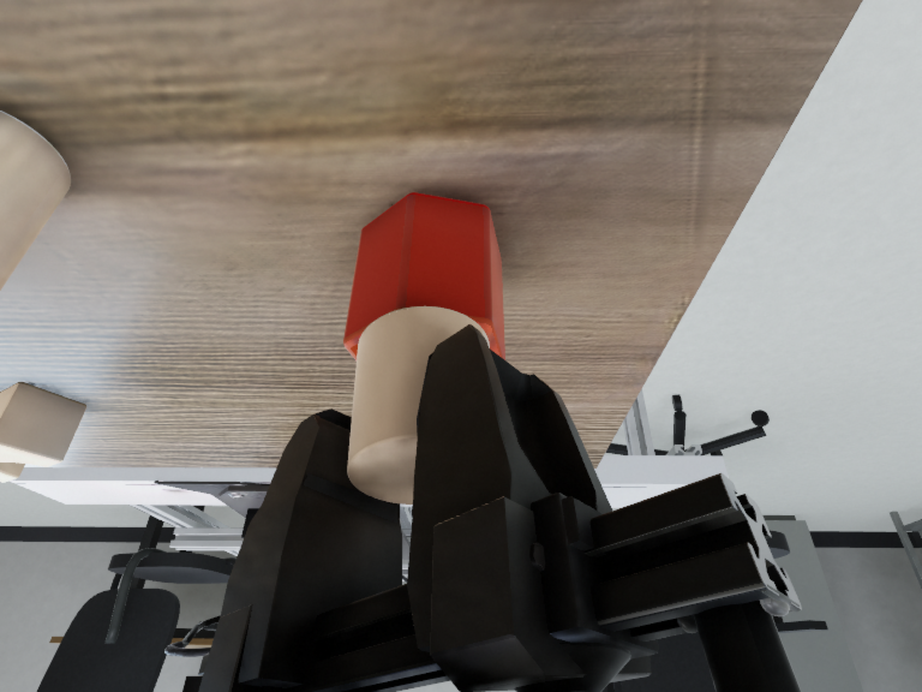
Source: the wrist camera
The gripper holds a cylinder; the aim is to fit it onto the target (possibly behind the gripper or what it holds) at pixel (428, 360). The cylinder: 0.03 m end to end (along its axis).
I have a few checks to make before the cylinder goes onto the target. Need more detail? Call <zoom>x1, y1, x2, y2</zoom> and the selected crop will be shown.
<zoom>240, 100, 660, 520</zoom>
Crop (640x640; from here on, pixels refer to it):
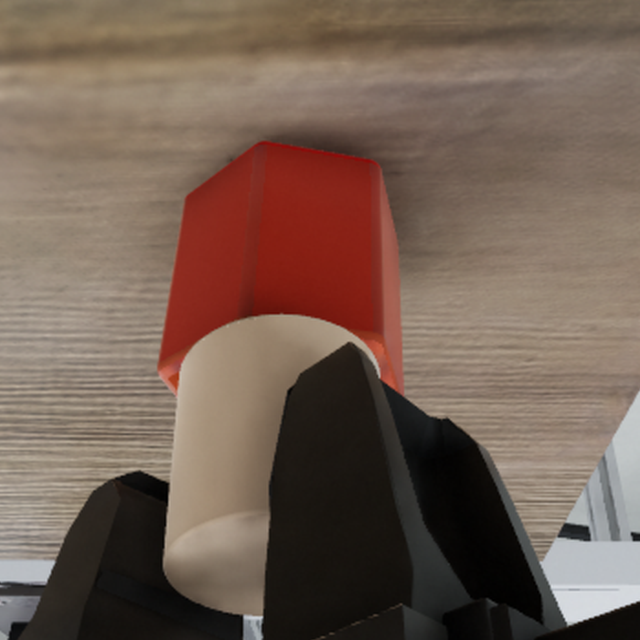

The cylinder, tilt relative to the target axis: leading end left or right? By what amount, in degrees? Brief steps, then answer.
Leading end at (280, 380)
10 mm back along its center line: (281, 437)
If it were straight, that would be at (276, 442)
The difference has a component of 4.3 px right
At about 7.28 px/mm, that's 4.3 / 7.28 = 0.6 mm
Its tail end leans asin(0.6 / 10) = 3° that way, so its leading end points left
Answer: 3° left

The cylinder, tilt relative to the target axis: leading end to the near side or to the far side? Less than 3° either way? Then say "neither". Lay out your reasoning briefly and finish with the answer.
If it were straight, the cylinder would be seen about 58° from end-on
It's seen about 51° from end-on
Its tail end leans 58 - 51 = 7° to the near side, so its leading end points to the far side
Answer: Far side

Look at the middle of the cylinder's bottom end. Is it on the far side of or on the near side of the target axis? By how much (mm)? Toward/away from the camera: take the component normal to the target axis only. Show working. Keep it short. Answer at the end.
Leading end at (280, 380), target at (286, 396)
Gap along the axis ≈ 6.6 mm
Pushed straight on, it lands at (282, 343)
Its miss has a component of 52.8 px to the near side
Scale that way ≈ 3.41 px/mm
Offset = 52.8 / 3.41 = 15.5 mm
Answer: 15.5 mm to the near side

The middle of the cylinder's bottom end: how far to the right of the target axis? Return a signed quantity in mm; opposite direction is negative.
-1.1

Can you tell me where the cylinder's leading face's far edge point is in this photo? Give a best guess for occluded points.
(278, 437)

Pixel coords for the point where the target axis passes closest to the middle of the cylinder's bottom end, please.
(284, 431)

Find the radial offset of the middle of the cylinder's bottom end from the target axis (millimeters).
15.5
